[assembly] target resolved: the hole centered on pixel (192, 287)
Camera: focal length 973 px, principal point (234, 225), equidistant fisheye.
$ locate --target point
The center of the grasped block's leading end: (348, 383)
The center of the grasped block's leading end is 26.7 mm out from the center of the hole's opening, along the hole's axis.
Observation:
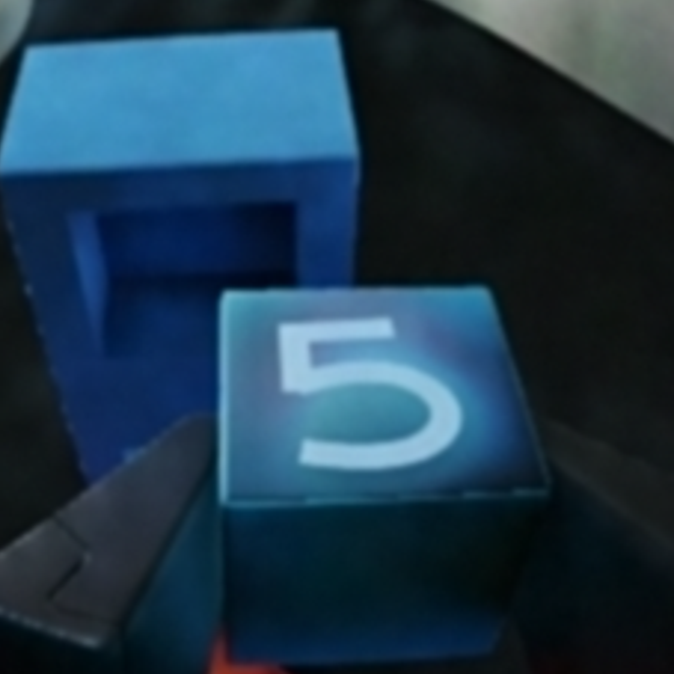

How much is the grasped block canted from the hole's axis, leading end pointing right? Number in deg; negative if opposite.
0
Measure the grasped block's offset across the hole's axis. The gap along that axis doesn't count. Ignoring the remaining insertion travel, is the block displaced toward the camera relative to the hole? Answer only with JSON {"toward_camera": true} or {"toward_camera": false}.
{"toward_camera": true}
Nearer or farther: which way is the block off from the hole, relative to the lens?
Nearer
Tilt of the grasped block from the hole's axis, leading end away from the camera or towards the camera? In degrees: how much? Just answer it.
Away, 8 deg
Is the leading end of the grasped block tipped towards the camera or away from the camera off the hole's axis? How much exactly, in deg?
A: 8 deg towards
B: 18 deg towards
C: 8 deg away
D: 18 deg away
C
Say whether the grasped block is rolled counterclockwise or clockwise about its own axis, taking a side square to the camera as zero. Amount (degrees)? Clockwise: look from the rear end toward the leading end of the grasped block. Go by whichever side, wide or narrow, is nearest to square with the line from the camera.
Clockwise, 10 deg
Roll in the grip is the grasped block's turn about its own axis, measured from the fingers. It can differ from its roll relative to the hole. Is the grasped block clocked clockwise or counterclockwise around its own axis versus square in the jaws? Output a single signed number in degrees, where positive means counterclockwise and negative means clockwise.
-1
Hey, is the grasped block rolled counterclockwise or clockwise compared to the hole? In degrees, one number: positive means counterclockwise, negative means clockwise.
-2
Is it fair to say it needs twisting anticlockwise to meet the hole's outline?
Yes
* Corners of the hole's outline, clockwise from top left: (65, 211), (303, 200), (302, 351), (99, 359)
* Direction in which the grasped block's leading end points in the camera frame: [-0.01, -0.58, 0.82]
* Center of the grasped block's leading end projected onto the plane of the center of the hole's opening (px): (329, 228)
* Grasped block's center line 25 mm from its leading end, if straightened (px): (368, 571)
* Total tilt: 8 deg
